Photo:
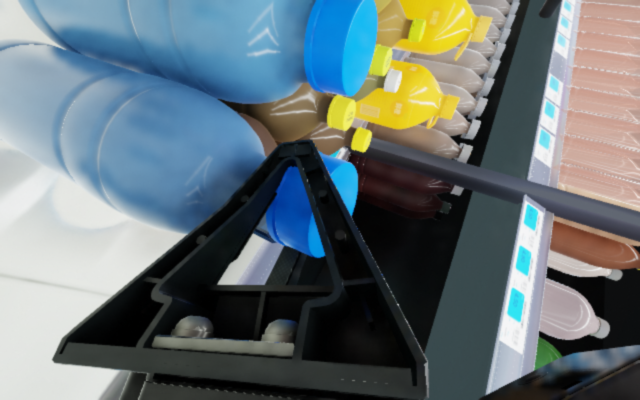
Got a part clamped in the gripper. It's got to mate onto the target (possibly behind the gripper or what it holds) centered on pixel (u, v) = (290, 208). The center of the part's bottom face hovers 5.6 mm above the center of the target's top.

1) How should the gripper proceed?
Tilt the part's tail end 7 degrees further from the camera, pivoting on its leading end. Shift the part 6.1 mm toward the bottom of the picture and 7.7 mm further from the camera. Then guide it straight on.
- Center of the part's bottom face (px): [300, 197]
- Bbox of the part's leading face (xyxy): [266, 148, 325, 243]
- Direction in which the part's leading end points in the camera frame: [-0.84, -0.30, 0.44]
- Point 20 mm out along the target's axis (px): [327, 224]
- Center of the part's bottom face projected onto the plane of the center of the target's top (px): [289, 193]
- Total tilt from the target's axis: 7 degrees
